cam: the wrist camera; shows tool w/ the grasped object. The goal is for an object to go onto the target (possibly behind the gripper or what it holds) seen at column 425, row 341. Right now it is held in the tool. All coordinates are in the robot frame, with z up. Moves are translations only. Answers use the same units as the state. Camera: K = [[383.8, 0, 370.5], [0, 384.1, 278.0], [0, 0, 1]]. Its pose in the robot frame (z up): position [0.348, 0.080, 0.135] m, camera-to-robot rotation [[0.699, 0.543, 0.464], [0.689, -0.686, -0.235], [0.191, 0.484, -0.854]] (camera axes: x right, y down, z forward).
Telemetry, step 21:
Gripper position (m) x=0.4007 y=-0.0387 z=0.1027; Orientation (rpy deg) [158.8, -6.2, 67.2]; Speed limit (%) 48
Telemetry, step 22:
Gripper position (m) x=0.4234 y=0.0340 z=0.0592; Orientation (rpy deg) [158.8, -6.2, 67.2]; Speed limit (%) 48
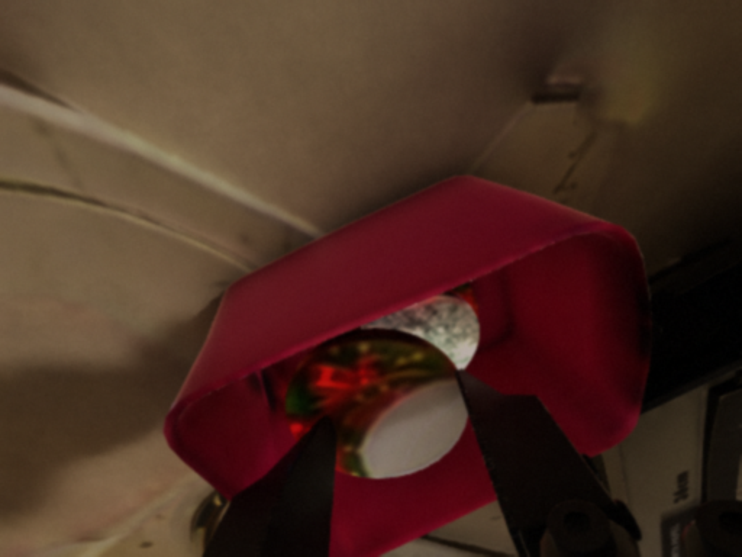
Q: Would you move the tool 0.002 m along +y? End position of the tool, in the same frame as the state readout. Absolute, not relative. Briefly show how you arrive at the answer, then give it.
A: Now at x=0.4234 y=0.0340 z=0.0592
Move by x=0.0000 y=0.0020 z=0.0000
x: 0.4234 + 0.0000 = 0.4234
y: 0.0340 + 0.0020 = 0.0360
z: 0.0592 + 0.0000 = 0.0592
=> x=0.4234 y=0.0360 z=0.0592

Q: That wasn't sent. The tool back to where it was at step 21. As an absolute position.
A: x=0.4007 y=-0.0387 z=0.1027

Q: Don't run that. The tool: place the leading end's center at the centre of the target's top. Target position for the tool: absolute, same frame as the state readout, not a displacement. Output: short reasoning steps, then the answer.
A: Now at x=0.4234 y=0.0340 z=0.0592
Move by x=0.0189 y=0.0156 z=-0.0281
x: 0.4234 + 0.0189 = 0.4423
y: 0.0340 + 0.0156 = 0.0496
z: 0.0592 - 0.0281 = 0.0311
=> x=0.4423 y=0.0496 z=0.0311
